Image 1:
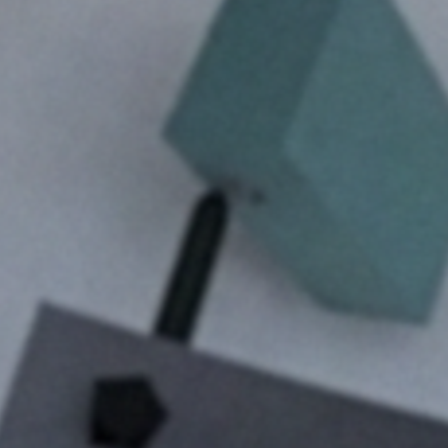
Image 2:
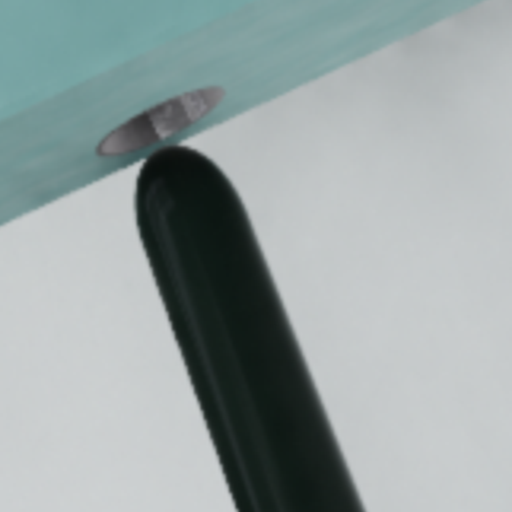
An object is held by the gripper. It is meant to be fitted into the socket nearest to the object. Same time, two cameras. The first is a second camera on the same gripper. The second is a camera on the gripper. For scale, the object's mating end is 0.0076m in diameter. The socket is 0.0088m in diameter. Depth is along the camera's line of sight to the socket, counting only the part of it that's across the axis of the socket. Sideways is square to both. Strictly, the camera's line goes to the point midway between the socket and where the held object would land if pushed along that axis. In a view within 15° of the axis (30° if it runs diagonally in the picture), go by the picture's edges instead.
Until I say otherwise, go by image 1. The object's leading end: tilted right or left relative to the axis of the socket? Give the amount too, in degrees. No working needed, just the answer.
4° left
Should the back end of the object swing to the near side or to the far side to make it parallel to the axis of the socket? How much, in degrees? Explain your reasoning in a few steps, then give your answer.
If it were straight, the object would be seen about 69° from end-on
It's seen about 56° from end-on
Its back end leans 69 - 56 = 13° to the near side, so its leading end points to the far side
So: 13° to the far side
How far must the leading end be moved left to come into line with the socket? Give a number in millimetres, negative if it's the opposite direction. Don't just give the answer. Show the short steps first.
Leading end at (218, 191), socket at (242, 191)
Gap along the axis ≈ 0.6 mm
Pushed straight in, it lands at (219, 188)
Its miss has a component of 22.4 px left
Scale that way ≈ 5.45 px/mm
Offset = 22.4 / 5.45 = 4.1 mm
So: -4.1
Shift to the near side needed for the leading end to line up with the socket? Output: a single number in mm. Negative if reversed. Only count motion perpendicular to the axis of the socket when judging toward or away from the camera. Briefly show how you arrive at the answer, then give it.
Image 1: leading end at (218, 191), socket at (242, 191)
Image 2: leading end at (164, 149), socket at (160, 122)
Let g be the gap along the axis, d the offset away from image 1's camera, and s the offset to the right in image 1
s ≈ -4.1 mm
In image 1 it looks 1.7 mm out along the axis: 0.93 g + 0.37 d = 1.7
In image 2 it looks -0.6 mm across the axis (right is positive): 0.74 d + 0.68 s = -0.6
Solving: g = 0.7 mm, d = 3.0 mm
So: +3.0
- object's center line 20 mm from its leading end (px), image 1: (189, 280)
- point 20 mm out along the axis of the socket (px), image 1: (202, 288)
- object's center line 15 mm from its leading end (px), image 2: (238, 344)
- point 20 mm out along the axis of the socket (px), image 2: (306, 394)
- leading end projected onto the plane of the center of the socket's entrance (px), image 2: (160, 141)
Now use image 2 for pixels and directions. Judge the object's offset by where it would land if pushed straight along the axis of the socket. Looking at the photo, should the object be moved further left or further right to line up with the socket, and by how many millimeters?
Further right, 0.6 mm
